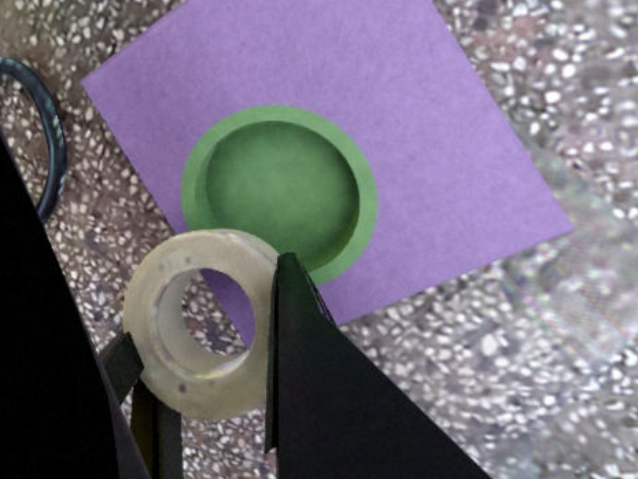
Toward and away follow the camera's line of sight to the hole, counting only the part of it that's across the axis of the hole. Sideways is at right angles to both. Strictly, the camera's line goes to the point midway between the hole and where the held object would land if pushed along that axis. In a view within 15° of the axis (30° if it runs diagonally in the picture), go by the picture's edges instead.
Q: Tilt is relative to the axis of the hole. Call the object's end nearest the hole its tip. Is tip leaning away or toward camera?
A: away
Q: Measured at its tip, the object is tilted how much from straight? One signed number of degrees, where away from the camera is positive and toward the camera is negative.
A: +18°
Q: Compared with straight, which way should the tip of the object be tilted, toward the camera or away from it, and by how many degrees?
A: Toward the camera, 18°
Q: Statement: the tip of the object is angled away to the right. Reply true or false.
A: true
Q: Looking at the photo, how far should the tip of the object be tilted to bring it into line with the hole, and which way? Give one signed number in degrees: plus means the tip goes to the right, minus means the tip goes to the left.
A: -10°
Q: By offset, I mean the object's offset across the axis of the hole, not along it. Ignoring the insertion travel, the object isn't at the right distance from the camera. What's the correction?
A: Bring it closer to the camera.
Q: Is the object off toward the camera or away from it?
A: away
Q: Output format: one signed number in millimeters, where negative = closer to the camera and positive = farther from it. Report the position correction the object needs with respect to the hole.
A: -30.2
